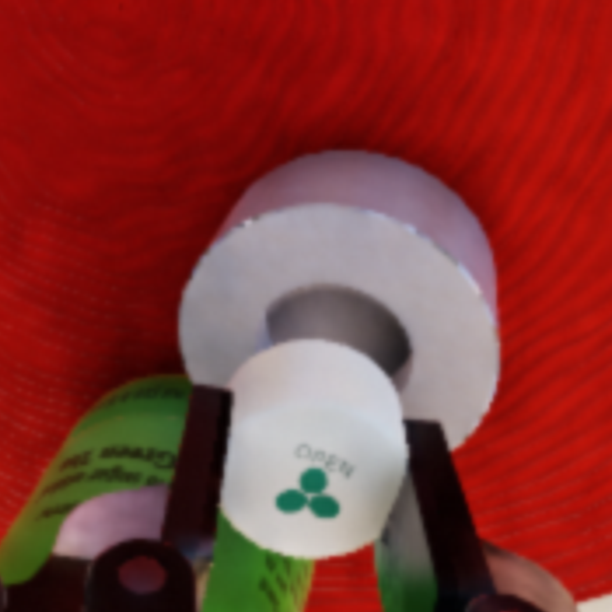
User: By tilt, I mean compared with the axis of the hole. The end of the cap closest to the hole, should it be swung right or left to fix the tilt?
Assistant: It should be swung right.
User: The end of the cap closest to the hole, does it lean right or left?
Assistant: It leans left.
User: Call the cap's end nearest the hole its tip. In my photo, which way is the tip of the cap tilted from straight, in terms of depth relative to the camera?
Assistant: Away from the camera
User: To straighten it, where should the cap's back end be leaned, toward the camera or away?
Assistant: It should be leaned away from the camera.
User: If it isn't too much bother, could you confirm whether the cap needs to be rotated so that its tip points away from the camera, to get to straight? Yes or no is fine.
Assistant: No
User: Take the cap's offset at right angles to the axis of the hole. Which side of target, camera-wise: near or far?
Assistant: Near.
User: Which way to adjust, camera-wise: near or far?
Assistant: Far.
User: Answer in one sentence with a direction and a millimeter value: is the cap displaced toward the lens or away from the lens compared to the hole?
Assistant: It is displaced 3 mm toward the lens.
